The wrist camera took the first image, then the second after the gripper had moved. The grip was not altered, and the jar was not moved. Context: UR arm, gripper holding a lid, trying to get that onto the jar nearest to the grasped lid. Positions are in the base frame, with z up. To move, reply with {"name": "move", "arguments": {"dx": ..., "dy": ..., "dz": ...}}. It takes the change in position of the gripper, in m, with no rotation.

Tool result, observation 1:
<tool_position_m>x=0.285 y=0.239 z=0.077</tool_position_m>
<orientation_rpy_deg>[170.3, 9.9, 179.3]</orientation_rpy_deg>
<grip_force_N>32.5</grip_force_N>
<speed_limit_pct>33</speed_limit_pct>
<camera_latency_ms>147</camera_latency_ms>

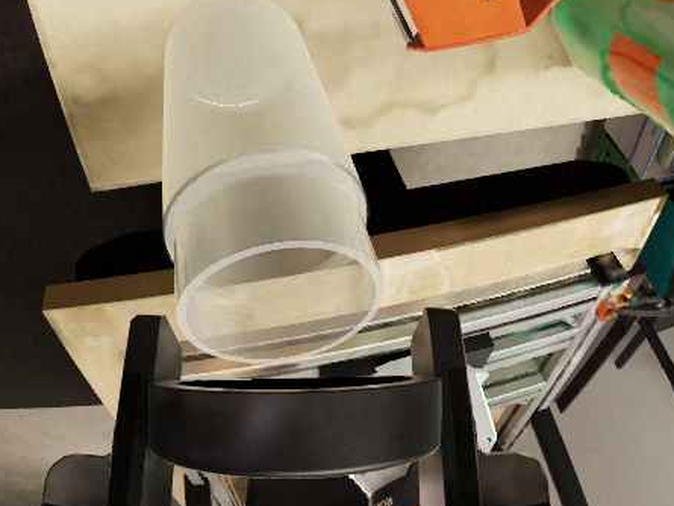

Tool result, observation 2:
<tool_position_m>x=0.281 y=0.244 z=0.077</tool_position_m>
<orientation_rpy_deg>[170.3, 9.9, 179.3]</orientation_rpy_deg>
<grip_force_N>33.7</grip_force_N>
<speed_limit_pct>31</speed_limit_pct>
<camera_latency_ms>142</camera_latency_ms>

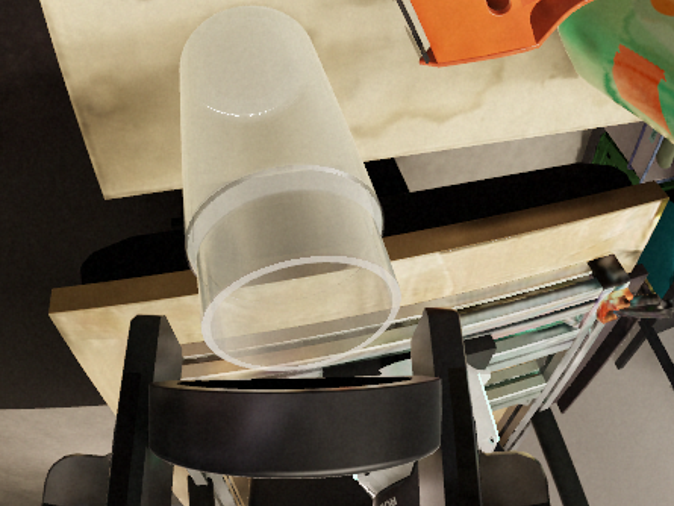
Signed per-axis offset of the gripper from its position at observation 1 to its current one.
x=-0.004 y=0.005 z=0.000
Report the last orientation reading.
[170.3, 9.9, 179.3]
